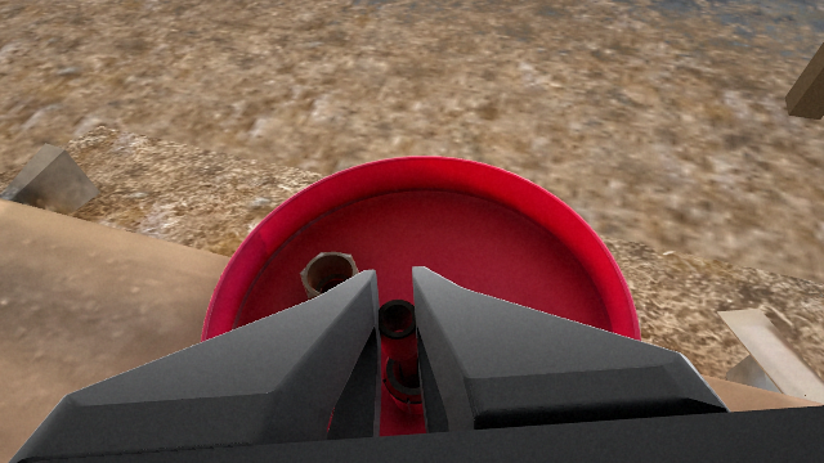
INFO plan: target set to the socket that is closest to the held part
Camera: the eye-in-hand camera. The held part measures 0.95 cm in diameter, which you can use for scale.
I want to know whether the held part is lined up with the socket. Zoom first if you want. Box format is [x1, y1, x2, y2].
[320, 280, 450, 410]
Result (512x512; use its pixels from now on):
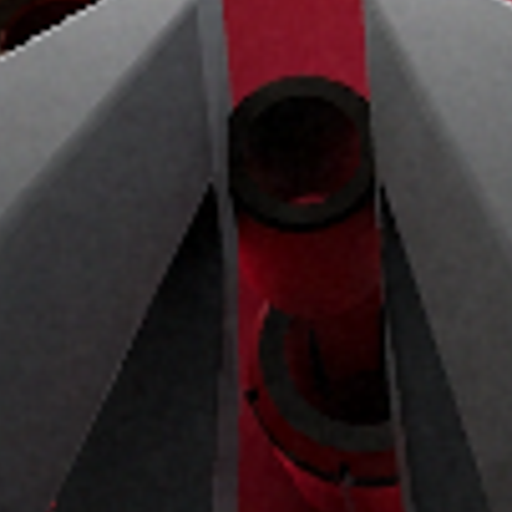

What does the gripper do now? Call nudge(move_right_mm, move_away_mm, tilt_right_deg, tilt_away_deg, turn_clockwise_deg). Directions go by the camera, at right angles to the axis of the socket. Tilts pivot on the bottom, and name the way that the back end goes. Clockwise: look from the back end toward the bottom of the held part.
nudge(2.3, -4.5, 0, 3, 0)

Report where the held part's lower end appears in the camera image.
[315, 245]

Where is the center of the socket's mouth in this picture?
[365, 345]

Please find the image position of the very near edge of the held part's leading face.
[324, 319]

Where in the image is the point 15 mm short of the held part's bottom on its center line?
[302, 148]

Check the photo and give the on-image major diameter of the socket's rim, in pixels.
160 px

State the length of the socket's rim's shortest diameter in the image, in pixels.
153 px

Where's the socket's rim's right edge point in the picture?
[444, 335]

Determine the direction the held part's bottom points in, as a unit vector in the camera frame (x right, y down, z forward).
[0.03, 0.55, 0.84]

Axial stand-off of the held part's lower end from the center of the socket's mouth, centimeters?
0.63 cm

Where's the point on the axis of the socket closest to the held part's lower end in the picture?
[361, 307]

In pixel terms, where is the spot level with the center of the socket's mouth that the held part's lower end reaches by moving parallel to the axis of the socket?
[321, 284]
